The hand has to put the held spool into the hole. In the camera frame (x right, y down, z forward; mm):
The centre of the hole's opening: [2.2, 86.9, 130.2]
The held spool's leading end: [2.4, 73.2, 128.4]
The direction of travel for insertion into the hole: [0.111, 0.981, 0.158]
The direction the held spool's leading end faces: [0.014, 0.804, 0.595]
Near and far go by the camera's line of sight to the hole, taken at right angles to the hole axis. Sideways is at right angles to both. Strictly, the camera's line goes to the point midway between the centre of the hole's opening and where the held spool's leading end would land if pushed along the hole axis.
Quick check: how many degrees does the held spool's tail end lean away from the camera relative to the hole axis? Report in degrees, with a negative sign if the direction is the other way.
-28

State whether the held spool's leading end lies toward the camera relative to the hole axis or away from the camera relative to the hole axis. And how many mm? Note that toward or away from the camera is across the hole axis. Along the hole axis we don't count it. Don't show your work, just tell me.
0 mm

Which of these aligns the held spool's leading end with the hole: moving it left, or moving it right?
Left

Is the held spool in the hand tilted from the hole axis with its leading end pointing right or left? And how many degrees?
Left, 3 deg
